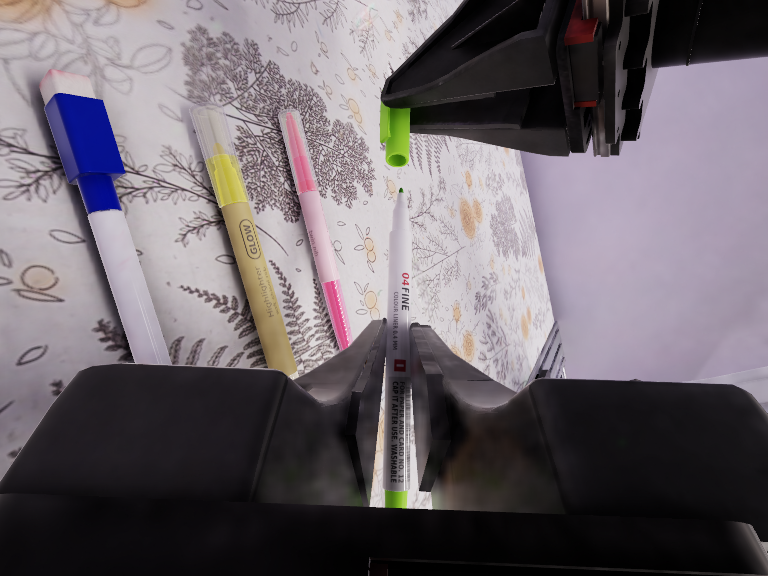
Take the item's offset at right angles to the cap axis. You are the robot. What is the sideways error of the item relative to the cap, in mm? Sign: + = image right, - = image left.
+2.2 mm
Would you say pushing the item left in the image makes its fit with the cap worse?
No
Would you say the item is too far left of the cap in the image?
No
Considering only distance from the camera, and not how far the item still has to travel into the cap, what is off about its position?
It is too far from the camera
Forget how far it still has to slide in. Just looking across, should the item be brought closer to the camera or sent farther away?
closer
